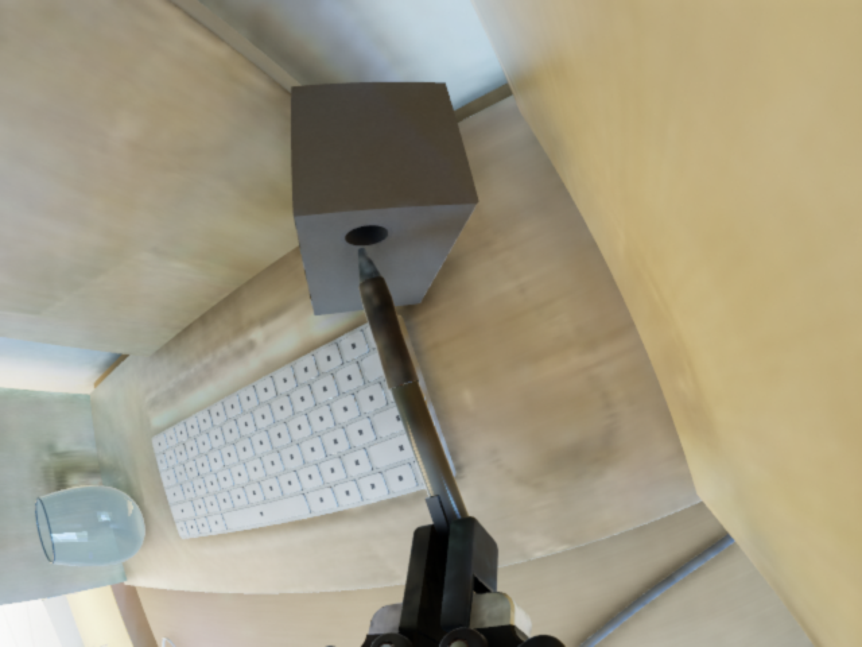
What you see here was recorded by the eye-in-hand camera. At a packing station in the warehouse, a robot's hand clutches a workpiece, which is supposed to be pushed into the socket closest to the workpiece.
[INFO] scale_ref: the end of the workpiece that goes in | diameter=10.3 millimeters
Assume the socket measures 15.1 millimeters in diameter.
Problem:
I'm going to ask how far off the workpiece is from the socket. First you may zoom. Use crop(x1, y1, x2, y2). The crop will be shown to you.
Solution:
crop(270, 170, 450, 350)
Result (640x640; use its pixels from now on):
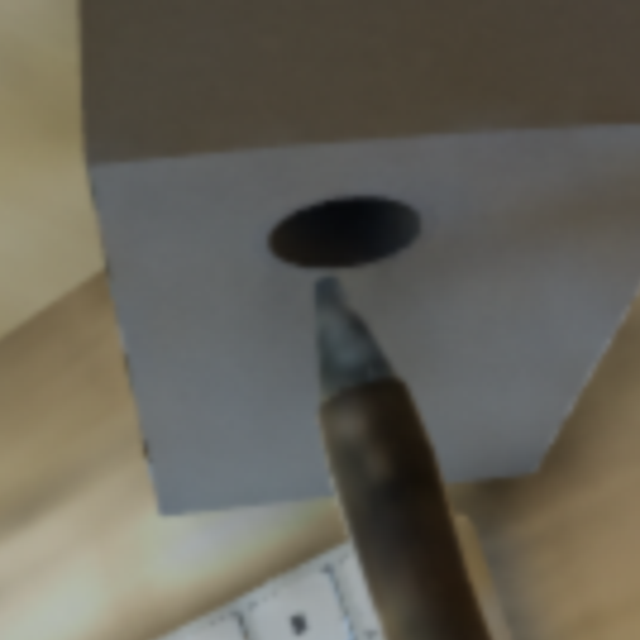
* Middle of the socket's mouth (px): (345, 234)
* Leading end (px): (325, 280)
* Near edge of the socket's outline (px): (341, 198)
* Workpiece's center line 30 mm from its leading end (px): (415, 560)
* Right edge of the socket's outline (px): (423, 223)
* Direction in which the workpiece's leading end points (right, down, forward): [-0.33, -0.93, 0.19]
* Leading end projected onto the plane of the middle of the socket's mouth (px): (322, 261)
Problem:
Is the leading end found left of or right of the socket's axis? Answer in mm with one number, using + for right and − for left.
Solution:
-2.6
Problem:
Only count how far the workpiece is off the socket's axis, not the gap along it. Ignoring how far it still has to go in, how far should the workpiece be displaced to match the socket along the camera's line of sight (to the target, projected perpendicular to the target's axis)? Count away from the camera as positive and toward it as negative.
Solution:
-5.4 mm
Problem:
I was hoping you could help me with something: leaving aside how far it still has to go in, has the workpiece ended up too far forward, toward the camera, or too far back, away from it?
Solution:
back
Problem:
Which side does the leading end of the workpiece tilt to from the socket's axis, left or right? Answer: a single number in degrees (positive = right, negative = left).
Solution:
-9
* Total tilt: 9°
